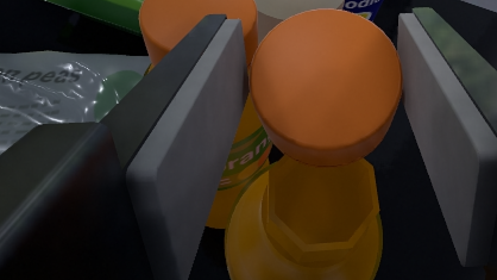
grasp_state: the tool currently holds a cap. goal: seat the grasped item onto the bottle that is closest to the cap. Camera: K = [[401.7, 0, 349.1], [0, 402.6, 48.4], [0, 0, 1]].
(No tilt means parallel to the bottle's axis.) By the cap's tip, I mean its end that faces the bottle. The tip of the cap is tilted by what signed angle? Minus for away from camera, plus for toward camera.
-12.7°
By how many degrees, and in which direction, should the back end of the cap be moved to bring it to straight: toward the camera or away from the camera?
12.7°, away from the camera
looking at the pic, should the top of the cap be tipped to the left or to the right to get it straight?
right
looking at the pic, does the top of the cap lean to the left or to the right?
left
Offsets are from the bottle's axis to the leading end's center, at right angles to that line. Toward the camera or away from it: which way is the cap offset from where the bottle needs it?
Away
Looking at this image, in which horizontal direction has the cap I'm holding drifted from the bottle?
To the left.
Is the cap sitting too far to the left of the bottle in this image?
Yes
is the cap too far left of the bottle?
yes
